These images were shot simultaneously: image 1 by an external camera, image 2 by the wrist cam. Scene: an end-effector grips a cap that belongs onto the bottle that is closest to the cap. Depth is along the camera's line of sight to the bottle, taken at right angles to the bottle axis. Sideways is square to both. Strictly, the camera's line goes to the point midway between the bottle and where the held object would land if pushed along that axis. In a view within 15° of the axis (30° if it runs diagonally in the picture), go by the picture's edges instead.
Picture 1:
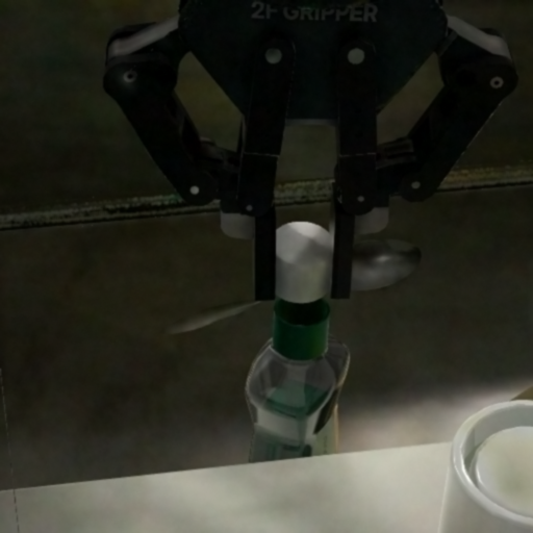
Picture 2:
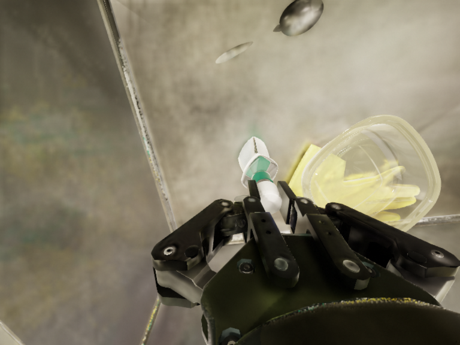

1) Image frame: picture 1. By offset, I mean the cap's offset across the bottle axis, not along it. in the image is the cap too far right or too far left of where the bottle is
too far left
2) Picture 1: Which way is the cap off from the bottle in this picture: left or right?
left
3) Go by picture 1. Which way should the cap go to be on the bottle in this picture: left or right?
right
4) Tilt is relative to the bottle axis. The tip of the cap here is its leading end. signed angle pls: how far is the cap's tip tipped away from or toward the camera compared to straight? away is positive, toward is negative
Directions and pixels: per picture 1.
+6°
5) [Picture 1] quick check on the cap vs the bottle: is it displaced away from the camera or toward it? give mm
away from the camera, 1.8 mm
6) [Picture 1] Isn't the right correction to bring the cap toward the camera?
Yes
